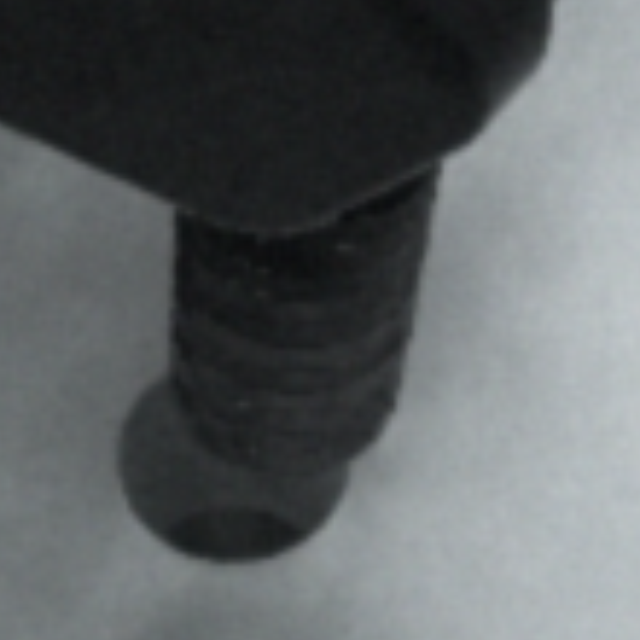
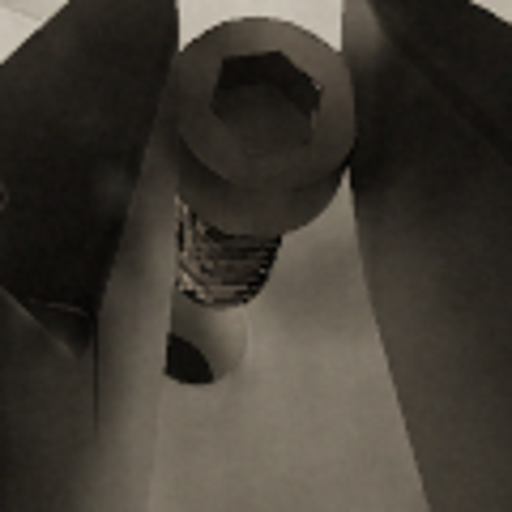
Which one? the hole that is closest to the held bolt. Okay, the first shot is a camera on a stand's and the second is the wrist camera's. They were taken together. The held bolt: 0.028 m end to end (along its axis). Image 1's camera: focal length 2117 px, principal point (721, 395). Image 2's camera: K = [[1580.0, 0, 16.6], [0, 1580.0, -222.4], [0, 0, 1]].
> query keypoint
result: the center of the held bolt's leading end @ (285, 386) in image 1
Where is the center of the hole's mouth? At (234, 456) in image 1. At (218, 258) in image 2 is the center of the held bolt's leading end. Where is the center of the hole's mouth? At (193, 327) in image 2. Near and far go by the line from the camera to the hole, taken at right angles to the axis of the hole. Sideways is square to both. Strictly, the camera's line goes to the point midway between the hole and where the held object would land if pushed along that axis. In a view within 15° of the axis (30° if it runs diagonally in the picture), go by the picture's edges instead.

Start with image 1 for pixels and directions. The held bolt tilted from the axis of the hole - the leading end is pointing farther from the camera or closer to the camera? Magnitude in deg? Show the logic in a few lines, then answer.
Leading end at (285, 386)
10 mm back along its center line: (303, 215)
If it were straight, that would be at (295, 236)
The difference has a component of 22.8 px farther from the camera
At about 25.84 px/mm, that's 22.8 / 25.84 = 0.9 mm
Its back end leans asin(0.9 / 10) = 5° that way, so its leading end points closer to the camera
So: closer, 5 deg
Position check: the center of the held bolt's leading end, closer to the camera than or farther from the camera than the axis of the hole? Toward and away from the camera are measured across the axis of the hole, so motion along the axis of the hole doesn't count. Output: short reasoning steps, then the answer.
Image 1: leading end at (285, 386), hole at (234, 456)
Image 2: leading end at (218, 258), hole at (193, 327)
Let g be the gap along the axis, d the offset away from image 1's camera, and s the offset to the right in image 1
s ≈ 1.8 mm
In image 1 it looks 2.6 mm out along the axis: 0.46 g + 0.89 d - 0.02 s = 2.6
In image 2 it looks 5.6 mm out along the axis: 0.39 g - 0.8 d + 0.46 s = 5.6
Solving: g = 8.9 mm, d = -1.6 mm
So: closer
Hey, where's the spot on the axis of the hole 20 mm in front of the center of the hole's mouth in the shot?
(241, 172)
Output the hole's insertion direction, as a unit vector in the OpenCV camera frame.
[-0.21, 0.48, 0.85]
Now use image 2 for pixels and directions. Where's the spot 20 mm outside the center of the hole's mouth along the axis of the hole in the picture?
(243, 230)
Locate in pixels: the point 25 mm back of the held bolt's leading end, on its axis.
(259, 121)
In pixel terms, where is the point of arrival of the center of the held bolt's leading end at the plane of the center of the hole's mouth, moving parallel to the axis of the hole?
(197, 300)
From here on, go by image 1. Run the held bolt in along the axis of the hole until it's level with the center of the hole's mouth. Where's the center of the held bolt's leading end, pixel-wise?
(278, 494)
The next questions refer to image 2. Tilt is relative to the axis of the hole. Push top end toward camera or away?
away
